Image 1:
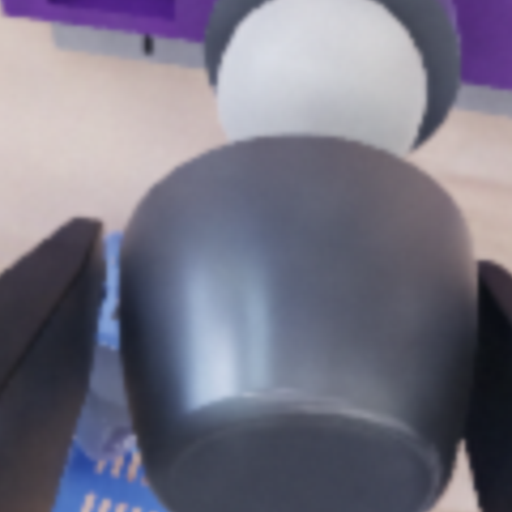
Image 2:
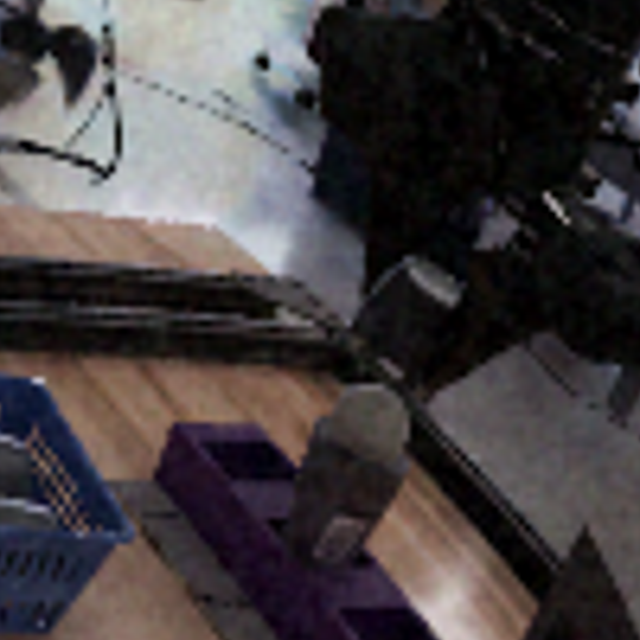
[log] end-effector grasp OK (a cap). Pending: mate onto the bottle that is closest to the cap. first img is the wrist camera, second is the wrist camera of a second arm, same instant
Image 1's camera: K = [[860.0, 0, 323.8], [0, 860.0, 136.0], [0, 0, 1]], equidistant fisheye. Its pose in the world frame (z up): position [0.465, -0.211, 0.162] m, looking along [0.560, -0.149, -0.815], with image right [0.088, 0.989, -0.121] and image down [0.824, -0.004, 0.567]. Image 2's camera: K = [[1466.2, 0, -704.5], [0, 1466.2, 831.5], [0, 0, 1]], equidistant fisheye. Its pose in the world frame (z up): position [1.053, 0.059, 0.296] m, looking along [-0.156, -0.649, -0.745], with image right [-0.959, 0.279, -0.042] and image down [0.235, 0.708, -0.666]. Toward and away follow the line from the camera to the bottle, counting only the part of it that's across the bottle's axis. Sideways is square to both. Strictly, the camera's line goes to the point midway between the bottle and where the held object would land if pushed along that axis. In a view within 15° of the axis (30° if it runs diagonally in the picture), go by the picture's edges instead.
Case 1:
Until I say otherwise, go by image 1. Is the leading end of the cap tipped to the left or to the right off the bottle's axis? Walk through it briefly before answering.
Leading end at [297, 278]
30 mm back along its center line: [300, 481]
If it were straight, that would be at [255, 478]
The difference has a component of 44.5 px to the right
At about 9.8 px/mm, that's 44.5 / 9.8 = 4.5 mm
Its tail end leans asin(4.5 / 30) = 9° that way, so its leading end points to the left
Answer: Left
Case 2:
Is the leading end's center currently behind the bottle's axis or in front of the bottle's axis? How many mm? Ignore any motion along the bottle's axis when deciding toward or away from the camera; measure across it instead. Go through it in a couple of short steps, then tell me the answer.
Image 1: leading end at [297, 278], bottle at [306, 152]
Image 2: leading end at [403, 344], bottle at [384, 390]
Let g be the gap along the axis, d the offset away from image 1's camera, and s the offset to the right in image 1
s ≈ 2.5 mm
In image 1 it looks 15.7 mm out along the axis: 0.6 g + 0.8 d - 0.01 s = 15.7
In image 2 it looks 20.4 mm out along the axis: 0.93 g - 0.26 d - 0.26 s = 20.4
Solving: g = 23.3 mm, d = 2.2 mm
Answer: Behind, 2.2 mm
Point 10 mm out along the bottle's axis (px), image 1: [296, 194]
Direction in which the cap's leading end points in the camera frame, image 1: [-0.03, -0.58, 0.81]
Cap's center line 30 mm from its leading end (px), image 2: [435, 284]
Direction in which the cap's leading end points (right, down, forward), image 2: [0.02, 0.55, 0.84]
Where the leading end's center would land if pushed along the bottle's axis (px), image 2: [383, 393]
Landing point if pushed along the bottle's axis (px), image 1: [320, 168]
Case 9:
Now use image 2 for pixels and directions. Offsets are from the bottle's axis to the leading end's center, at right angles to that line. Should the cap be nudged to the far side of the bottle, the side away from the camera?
Yes
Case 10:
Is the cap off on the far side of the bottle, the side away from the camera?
No
